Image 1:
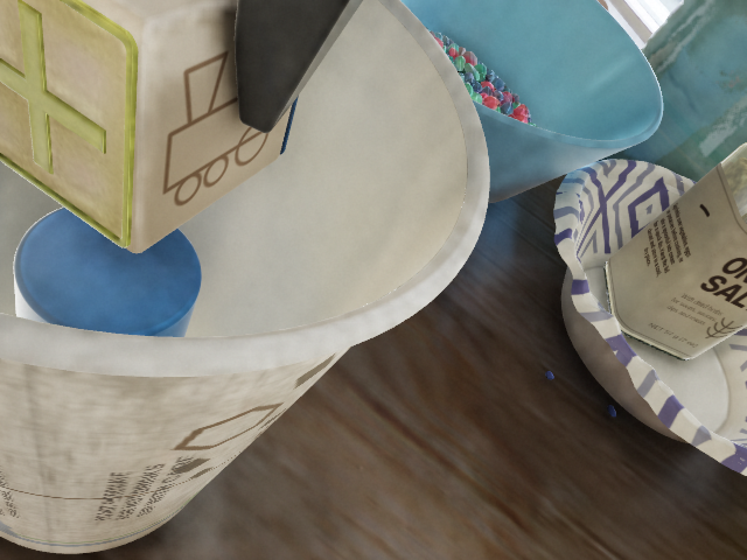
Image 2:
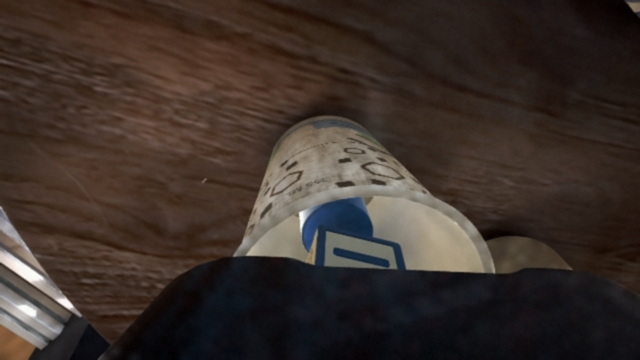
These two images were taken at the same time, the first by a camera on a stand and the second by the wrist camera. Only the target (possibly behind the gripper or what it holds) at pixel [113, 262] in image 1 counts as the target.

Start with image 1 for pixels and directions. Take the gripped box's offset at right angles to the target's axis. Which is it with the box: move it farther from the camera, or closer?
Move it closer to the camera, 1.7 mm.
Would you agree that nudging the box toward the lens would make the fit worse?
No
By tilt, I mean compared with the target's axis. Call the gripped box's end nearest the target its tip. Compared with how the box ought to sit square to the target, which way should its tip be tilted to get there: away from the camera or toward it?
Away from the camera
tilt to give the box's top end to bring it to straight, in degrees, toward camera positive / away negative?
+2°
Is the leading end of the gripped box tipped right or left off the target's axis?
right
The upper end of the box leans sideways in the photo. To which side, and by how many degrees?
Left, 6°
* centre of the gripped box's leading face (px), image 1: (137, 149)
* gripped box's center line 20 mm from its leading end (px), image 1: (140, 19)
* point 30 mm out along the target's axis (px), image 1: (133, 128)
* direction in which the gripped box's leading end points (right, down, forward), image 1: [-0.30, 0.62, 0.73]
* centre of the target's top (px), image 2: (337, 235)
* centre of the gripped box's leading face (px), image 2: (346, 268)
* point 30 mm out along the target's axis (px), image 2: (347, 282)
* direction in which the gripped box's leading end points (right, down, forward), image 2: [0.02, -0.44, 0.90]
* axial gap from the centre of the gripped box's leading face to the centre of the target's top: 24.9 mm
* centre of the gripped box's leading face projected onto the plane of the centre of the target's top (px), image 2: (337, 231)
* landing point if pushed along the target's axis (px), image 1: (120, 256)
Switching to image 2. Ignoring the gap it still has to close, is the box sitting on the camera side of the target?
Yes
